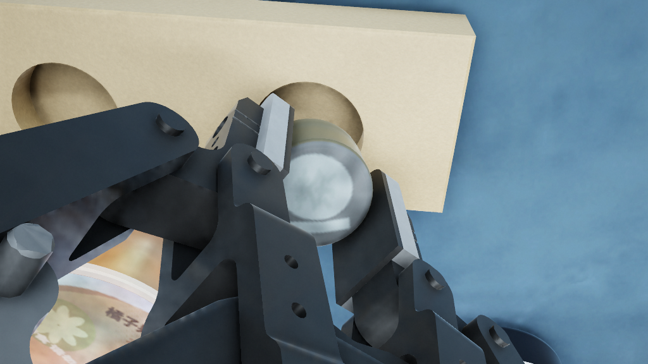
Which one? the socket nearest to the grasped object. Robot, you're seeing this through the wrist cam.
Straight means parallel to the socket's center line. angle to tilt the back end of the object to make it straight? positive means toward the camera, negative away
-12.7°
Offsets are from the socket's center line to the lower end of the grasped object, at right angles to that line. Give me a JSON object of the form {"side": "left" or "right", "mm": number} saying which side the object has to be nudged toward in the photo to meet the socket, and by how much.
{"side": "left", "mm": 2.4}
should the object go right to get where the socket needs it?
no
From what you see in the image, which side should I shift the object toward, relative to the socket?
The left
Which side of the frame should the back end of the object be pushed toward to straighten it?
Left
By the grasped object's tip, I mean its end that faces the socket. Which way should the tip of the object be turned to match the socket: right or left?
Right
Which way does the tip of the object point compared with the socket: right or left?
Left
